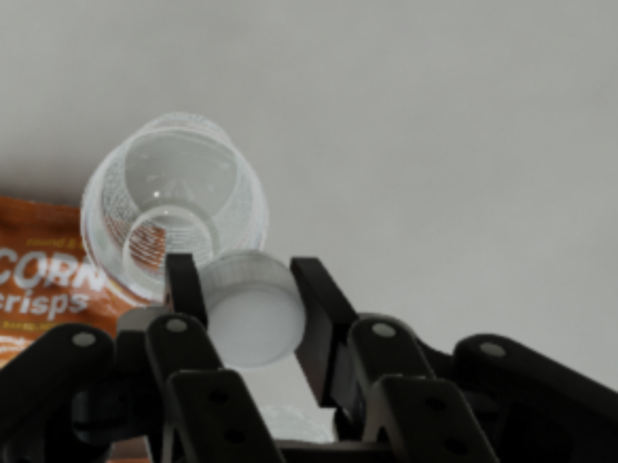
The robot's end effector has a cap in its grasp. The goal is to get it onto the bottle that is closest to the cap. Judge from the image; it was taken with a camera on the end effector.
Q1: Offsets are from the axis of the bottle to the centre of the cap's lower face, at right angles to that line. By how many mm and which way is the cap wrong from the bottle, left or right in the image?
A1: 19.0 mm right
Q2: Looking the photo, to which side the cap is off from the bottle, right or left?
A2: Right
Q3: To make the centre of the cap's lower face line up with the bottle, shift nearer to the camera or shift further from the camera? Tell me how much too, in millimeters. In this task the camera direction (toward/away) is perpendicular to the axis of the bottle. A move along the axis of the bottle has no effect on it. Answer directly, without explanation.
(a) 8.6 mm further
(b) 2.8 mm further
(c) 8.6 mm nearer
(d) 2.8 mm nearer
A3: c
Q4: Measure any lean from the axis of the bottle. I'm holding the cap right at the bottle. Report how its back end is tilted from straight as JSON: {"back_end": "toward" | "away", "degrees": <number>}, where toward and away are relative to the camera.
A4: {"back_end": "away", "degrees": 17}
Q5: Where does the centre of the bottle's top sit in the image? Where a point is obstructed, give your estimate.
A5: (169, 247)
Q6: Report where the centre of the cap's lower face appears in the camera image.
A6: (241, 295)
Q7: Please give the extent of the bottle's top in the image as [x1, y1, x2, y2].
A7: [118, 197, 220, 295]
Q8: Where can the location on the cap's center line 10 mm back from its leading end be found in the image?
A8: (246, 318)
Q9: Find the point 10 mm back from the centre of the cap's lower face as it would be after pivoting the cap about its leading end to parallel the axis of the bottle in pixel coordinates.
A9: (244, 308)
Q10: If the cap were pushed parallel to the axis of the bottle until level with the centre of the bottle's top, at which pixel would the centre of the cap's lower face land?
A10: (235, 272)
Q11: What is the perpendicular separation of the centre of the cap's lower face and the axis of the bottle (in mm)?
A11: 20.8 mm
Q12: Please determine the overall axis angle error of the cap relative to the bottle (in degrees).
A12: 17°
